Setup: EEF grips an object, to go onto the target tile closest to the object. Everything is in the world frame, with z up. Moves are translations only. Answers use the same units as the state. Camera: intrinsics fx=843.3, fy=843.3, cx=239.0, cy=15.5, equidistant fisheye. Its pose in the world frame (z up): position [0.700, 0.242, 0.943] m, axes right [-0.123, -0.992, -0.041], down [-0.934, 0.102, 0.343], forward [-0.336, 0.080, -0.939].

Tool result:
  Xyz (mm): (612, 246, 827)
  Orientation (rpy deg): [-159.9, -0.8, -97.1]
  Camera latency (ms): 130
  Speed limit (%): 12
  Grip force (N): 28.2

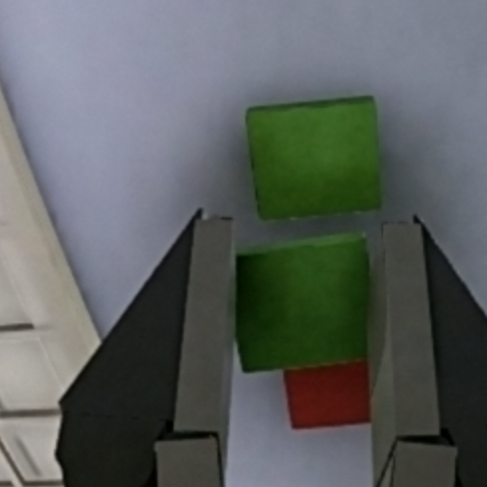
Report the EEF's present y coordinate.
246

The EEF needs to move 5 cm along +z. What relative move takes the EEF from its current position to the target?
(0, 0, 50)

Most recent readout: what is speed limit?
12%
